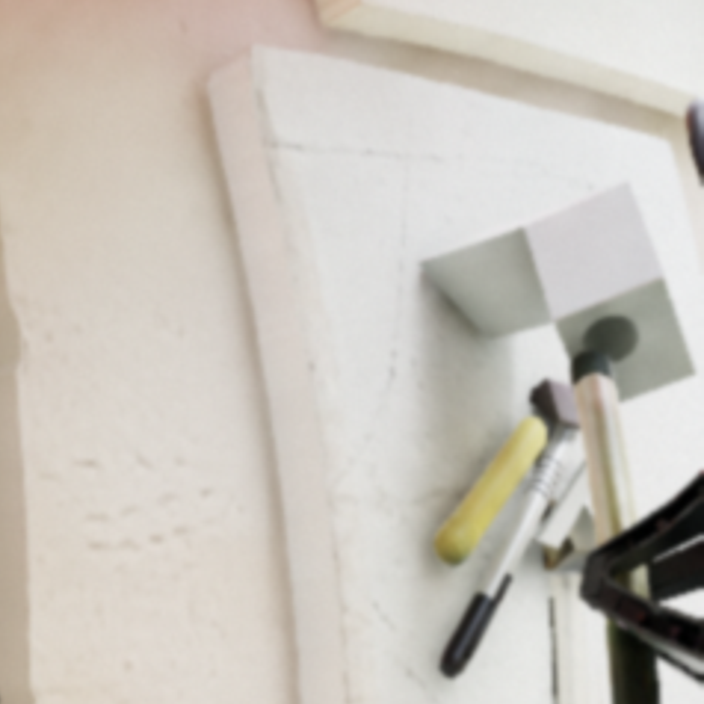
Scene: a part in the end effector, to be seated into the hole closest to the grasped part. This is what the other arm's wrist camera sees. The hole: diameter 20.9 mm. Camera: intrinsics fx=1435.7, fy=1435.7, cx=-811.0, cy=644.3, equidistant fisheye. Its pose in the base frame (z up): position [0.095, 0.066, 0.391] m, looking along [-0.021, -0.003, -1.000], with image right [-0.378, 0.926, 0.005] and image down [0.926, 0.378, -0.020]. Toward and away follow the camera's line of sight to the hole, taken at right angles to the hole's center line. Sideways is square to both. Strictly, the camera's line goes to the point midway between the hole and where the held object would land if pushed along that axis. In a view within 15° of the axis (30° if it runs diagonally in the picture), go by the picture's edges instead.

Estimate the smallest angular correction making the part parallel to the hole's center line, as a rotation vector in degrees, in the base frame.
[-1, -3, 1]

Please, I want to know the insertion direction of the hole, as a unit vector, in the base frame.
[-0.92, 0.00, -0.39]

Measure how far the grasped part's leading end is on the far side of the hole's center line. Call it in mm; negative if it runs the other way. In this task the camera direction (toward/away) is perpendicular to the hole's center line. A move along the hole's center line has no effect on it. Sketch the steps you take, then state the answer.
Leading end at (588, 361), hole at (610, 339)
Gap along the axis ≈ 4.2 mm
Pushed straight in, it lands at (585, 351)
Its miss has a component of 3.2 px away from the camera
Scale that way ≈ 2.18 px/mm
Offset = 3.2 / 2.18 = 1.5 mm
Answer: +1.5

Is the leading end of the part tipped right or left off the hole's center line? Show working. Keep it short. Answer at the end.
Leading end at (588, 361)
50 mm back along its center line: (612, 495)
If it were straight, that would be at (622, 493)
The difference has a component of 9.6 px left
At about 3.02 px/mm, that's 9.6 / 3.02 = 3.2 mm
Its back end leans asin(3.2 / 50) = 4° that way, so its leading end points right
Answer: Right

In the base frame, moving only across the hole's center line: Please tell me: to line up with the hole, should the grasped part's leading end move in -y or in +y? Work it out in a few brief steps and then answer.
Move right ≈ 9.5 mm, along [-0.36, 0.40, 0.85]
Move away from the camera ≈ -1.5 mm, along [0.15, 0.92, -0.36]
y: 9.5 × 0.4 + -1.5 × 0.92 = 2.4 mm
Answer: +y
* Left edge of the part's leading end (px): (569, 366)
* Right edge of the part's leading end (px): (607, 356)
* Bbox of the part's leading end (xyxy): [569, 346, 607, 376]
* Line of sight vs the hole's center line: 49 degrees
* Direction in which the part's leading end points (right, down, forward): [0.38, -0.86, 0.35]
